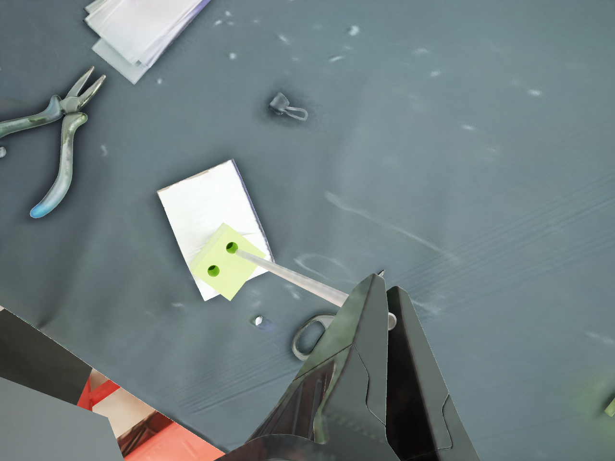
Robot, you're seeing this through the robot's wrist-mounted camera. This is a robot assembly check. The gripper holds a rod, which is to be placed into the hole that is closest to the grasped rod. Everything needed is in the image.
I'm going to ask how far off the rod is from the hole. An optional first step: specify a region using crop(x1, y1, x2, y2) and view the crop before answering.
crop(190, 210, 290, 310)
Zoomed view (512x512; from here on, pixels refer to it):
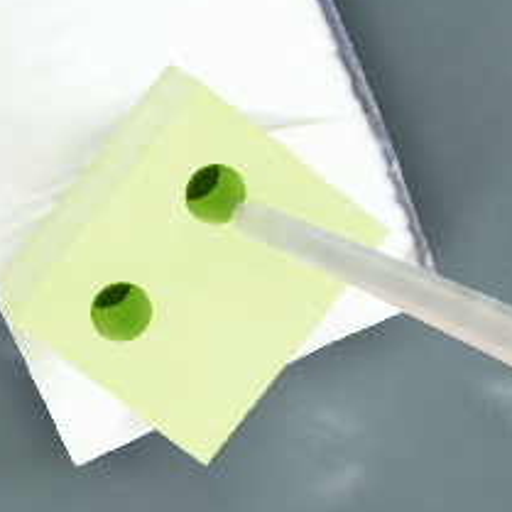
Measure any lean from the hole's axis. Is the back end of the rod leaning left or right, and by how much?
Right, 3°
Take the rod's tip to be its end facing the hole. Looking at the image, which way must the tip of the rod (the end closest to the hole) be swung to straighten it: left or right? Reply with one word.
right
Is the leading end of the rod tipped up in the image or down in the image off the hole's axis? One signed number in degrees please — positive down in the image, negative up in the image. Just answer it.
2
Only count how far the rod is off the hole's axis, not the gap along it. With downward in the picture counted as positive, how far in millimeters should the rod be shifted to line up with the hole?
-2.2 mm
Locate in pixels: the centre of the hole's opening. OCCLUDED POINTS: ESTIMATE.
(215, 194)
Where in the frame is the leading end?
(248, 217)
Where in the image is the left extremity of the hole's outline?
(184, 195)
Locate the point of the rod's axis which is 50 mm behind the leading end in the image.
(320, 250)
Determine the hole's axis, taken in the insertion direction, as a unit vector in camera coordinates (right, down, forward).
[-0.28, -0.08, 0.96]
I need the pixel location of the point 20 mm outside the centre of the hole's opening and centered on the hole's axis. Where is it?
(233, 210)
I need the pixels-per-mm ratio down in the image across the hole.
6.7
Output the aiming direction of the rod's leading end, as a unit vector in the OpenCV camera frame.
[-0.32, -0.04, 0.95]
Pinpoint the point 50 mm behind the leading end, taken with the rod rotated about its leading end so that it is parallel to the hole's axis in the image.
(303, 266)
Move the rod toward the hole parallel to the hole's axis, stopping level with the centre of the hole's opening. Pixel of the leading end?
(237, 207)
